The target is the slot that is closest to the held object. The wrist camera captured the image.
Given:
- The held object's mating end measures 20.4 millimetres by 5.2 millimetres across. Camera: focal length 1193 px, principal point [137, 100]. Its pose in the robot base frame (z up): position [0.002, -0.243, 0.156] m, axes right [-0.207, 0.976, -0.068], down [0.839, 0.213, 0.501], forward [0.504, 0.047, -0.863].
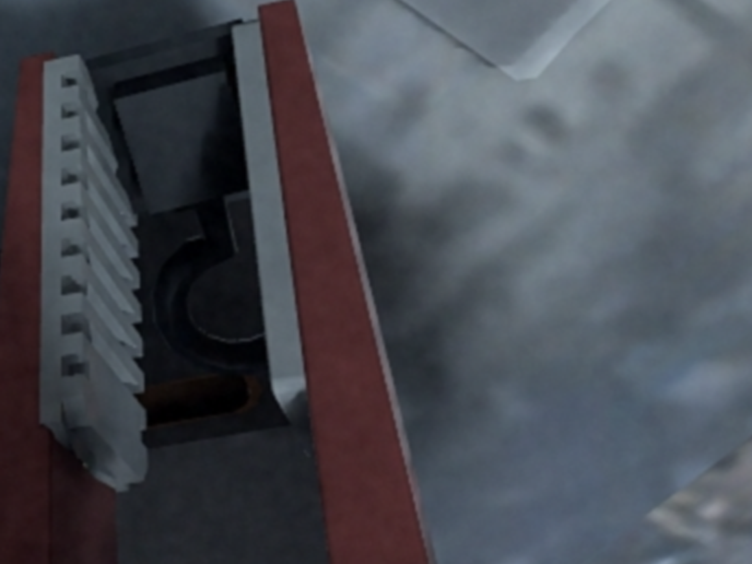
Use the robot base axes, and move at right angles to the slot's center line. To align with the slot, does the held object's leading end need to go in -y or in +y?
-y
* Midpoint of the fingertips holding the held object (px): [177, 85]
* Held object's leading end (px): [257, 371]
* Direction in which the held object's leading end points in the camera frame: [0.27, 0.89, 0.36]
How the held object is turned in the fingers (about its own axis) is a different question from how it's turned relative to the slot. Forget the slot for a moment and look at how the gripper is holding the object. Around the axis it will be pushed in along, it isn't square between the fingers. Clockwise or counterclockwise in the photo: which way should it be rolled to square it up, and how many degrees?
clockwise, 7 degrees
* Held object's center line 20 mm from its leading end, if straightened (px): [214, 242]
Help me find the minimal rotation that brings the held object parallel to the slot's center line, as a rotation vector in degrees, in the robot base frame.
[-3, 6, 0]
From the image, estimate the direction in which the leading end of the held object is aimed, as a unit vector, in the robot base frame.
[0.87, 0.47, 0.12]
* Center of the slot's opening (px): [167, 403]
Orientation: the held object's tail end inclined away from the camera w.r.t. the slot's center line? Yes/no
Yes
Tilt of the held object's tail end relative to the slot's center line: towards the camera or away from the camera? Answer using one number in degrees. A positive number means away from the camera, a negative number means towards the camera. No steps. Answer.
6
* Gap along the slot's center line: 6.8 mm
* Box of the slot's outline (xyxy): [87, 371, 251, 432]
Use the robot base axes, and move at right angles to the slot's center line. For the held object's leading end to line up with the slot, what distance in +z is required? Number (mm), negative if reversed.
-4.6
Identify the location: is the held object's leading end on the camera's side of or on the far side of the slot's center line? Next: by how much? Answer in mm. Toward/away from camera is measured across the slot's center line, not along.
7.9 mm to the camera's side
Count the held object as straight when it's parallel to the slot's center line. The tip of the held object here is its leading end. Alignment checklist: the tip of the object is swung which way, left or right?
left
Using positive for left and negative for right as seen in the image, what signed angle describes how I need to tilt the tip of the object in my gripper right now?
-2°
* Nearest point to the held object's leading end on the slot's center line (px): [152, 364]
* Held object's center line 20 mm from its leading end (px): [216, 231]
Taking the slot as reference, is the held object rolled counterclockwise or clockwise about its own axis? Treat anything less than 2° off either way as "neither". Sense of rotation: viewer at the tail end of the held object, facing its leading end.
Counterclockwise
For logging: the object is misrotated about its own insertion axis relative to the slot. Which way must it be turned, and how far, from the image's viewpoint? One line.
clockwise 5 degrees
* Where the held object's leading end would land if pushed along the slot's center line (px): [270, 412]
